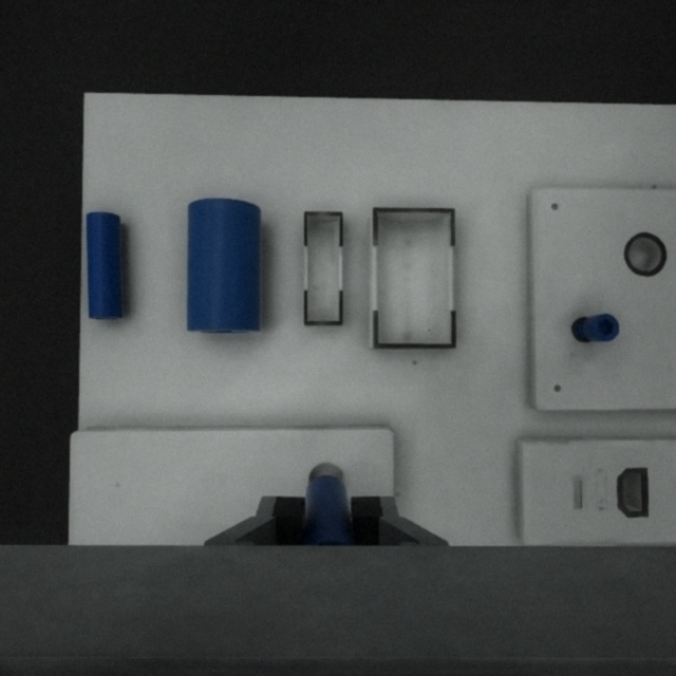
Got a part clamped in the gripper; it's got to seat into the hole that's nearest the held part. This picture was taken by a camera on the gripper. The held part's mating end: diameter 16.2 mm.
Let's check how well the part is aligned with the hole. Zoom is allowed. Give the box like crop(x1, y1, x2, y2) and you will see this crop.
crop(220, 410, 380, 570)
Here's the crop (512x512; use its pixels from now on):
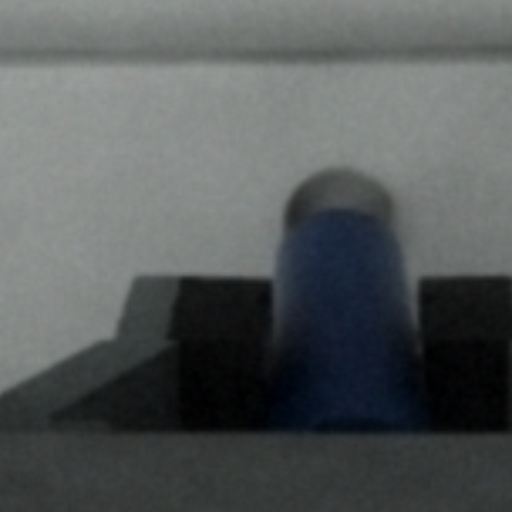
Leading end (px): x=340, y=270
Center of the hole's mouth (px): x=340, y=226
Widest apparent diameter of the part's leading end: 133 px
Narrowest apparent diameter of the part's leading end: 126 px
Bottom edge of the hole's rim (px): x=340, y=284
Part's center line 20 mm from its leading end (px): x=343, y=348
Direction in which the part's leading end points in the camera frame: [-0.04, -0.12, 0.99]

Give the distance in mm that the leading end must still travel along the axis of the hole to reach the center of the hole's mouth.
Hard to tell when looking along the axis: about 20 to 45 mm. A side view would help.
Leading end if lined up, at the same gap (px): x=347, y=310
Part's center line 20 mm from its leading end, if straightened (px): x=343, y=320

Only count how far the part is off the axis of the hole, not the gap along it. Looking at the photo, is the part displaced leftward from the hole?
Yes

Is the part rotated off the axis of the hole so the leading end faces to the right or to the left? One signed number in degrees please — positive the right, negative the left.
0

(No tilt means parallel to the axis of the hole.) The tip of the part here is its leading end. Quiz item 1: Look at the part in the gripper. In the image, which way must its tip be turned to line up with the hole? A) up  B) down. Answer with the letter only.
B

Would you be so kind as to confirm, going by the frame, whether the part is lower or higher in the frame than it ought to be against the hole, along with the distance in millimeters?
Higher, 4.8 mm

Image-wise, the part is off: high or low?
High
